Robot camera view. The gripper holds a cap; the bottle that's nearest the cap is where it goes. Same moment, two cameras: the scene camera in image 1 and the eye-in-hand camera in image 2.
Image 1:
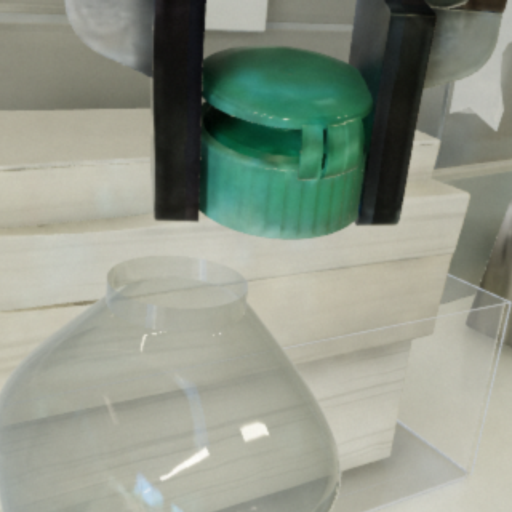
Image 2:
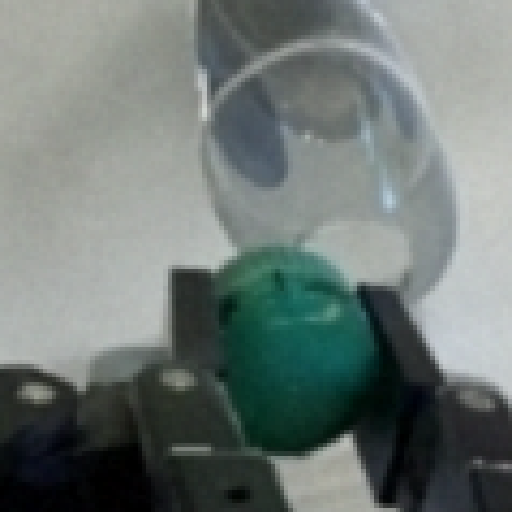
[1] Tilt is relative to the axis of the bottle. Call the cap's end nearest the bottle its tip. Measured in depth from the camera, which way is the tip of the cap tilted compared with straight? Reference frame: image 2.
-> Away from the camera

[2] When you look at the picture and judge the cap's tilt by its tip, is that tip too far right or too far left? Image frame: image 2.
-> The tip is too far left.

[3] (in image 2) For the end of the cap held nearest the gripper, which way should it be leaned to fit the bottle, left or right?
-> left

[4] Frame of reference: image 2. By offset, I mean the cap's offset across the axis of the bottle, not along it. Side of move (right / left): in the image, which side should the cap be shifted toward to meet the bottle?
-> Right

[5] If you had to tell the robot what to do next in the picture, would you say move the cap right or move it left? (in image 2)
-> I'd say move it right.
